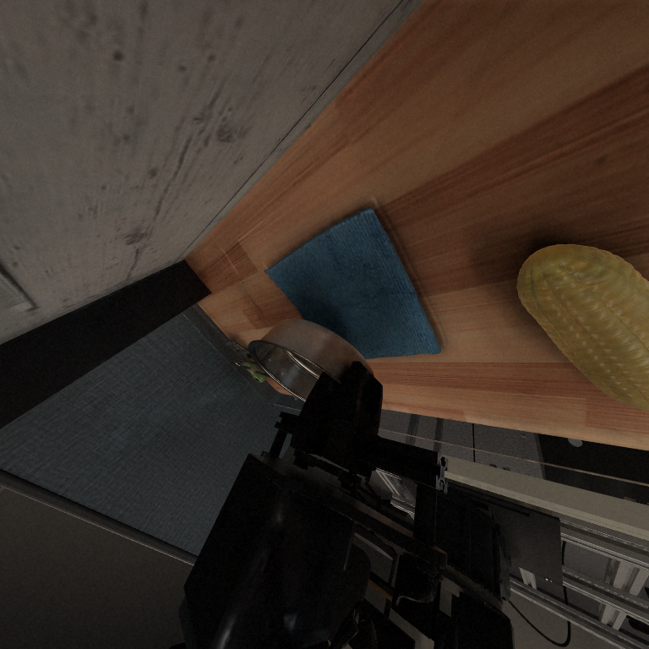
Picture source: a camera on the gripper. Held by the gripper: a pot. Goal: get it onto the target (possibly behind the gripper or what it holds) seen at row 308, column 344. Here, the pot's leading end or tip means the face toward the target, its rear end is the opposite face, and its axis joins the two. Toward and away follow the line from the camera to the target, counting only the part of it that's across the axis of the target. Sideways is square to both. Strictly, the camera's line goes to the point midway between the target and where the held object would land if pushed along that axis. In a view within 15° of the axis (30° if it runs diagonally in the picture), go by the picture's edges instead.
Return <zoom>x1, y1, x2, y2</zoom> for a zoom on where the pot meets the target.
<zoom>150, 110, 520, 480</zoom>
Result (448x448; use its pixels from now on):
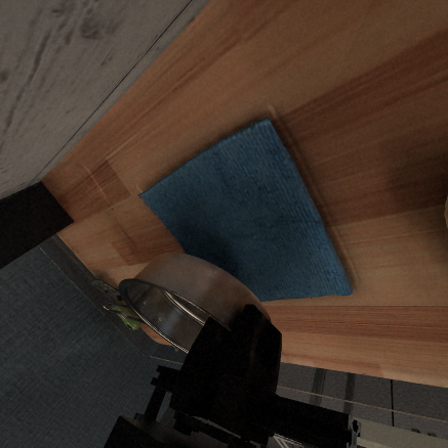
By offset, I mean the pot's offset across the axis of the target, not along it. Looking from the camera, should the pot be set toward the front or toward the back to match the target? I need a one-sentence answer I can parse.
It should be set toward the front.
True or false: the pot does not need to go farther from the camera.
True
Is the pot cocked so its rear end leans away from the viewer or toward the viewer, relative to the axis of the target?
Away
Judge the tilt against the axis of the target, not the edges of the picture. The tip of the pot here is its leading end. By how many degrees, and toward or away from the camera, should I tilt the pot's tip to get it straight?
8 degrees, away from the camera.
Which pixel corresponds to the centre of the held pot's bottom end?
(209, 298)
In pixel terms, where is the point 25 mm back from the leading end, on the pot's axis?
(189, 329)
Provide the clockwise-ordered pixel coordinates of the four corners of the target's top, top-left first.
(138, 194), (264, 104), (355, 295), (221, 306)
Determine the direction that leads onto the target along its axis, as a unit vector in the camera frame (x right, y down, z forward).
[0.46, -0.62, 0.64]
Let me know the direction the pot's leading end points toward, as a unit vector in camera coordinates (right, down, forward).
[0.49, -0.70, 0.52]
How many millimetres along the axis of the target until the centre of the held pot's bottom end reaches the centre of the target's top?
28.5 mm
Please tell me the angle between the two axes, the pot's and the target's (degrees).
8 degrees
